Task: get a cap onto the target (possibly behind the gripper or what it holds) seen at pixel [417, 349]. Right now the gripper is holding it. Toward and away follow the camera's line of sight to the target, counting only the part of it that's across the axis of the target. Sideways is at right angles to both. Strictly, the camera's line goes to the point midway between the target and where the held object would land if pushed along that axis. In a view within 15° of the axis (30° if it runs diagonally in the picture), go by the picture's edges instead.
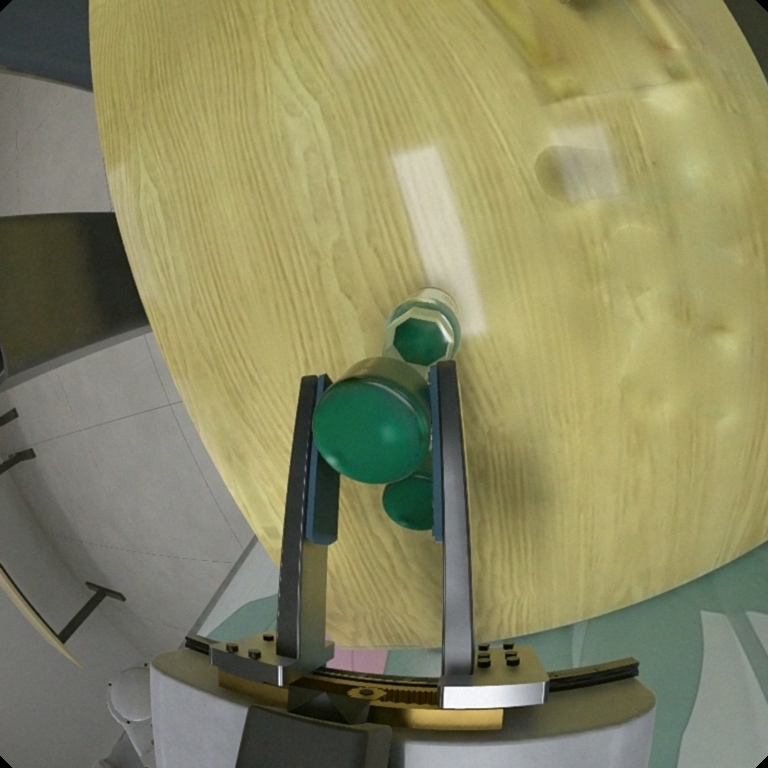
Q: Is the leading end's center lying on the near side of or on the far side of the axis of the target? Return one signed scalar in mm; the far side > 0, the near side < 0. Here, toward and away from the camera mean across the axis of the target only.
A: 15.9

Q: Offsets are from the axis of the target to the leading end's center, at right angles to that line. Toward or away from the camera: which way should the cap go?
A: Toward the camera

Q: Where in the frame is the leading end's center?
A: (383, 405)

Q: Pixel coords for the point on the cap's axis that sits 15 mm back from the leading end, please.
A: (374, 424)

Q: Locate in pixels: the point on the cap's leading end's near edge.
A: (402, 360)

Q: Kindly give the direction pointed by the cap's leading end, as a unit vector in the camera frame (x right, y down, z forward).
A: [0.18, -0.33, 0.93]

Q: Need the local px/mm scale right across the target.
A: 2.6

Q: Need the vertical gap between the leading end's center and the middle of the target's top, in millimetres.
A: 25.2 mm

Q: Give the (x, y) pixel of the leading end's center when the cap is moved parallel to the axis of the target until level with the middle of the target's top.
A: (394, 380)

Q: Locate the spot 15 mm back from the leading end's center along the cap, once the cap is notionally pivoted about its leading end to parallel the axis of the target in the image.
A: (374, 424)

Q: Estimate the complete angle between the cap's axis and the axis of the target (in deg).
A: 0°
